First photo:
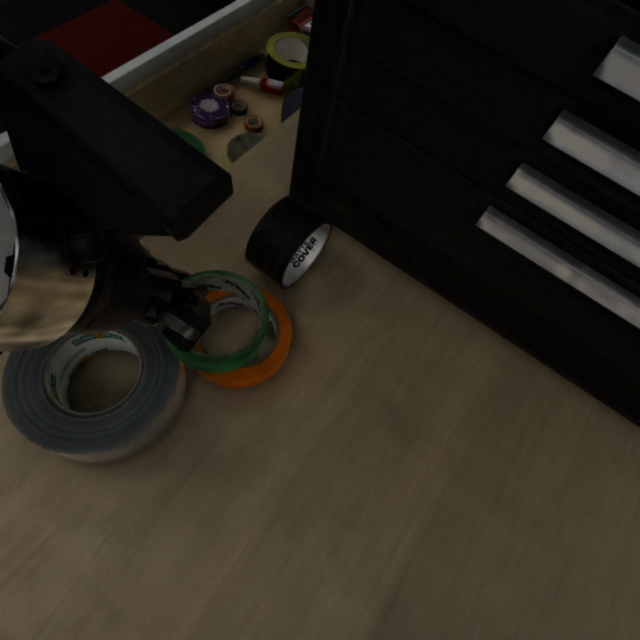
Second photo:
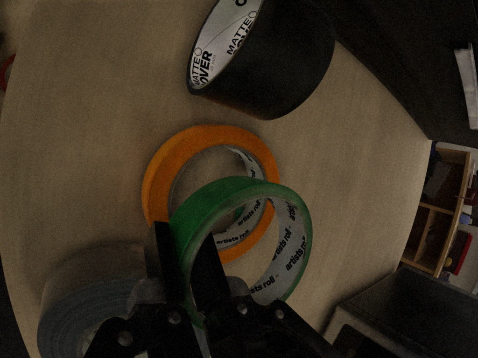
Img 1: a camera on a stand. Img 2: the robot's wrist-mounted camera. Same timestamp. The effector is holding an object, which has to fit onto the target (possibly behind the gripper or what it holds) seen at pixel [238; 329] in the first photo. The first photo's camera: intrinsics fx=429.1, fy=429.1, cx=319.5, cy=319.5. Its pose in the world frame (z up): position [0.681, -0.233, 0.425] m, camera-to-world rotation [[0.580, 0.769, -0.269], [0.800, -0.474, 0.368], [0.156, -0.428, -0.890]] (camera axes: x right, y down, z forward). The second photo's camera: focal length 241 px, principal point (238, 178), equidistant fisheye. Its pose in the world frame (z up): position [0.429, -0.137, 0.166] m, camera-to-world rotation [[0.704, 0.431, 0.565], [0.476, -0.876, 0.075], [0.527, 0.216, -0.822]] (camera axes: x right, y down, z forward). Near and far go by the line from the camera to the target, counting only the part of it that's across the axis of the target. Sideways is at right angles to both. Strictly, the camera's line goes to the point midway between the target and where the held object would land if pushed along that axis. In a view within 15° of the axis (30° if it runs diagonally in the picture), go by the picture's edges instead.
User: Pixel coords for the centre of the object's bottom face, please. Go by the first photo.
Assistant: (216, 326)

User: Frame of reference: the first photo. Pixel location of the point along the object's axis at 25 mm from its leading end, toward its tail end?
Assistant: (216, 313)

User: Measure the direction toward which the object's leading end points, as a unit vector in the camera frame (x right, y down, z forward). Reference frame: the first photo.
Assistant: [-0.21, 0.45, 0.87]

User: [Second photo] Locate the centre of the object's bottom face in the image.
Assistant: (231, 249)

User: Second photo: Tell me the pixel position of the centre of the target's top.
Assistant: (222, 201)

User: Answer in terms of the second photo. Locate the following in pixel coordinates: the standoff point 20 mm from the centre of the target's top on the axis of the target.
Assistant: (237, 210)

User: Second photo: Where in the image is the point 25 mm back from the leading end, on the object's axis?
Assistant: (256, 267)

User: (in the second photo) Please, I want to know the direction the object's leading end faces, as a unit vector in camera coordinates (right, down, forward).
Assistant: [-0.56, -0.17, 0.81]

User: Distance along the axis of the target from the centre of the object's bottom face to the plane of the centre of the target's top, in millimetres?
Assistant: 33.3 mm

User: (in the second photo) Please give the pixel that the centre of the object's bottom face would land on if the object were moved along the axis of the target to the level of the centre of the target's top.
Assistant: (208, 228)

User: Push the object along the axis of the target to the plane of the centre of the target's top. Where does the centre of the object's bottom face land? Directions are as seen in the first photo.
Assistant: (218, 340)

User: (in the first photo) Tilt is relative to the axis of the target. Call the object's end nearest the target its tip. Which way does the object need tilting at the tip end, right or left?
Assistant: Right

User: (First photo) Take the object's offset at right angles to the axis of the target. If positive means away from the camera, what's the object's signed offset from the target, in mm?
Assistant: -9.8 mm

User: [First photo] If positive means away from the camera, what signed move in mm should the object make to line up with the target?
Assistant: +9.8 mm

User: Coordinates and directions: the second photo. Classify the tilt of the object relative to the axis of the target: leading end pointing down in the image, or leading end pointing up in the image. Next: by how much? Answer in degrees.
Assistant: Down, 3°

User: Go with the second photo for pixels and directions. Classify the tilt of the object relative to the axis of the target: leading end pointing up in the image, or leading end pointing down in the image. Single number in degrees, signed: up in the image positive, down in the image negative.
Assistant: -3
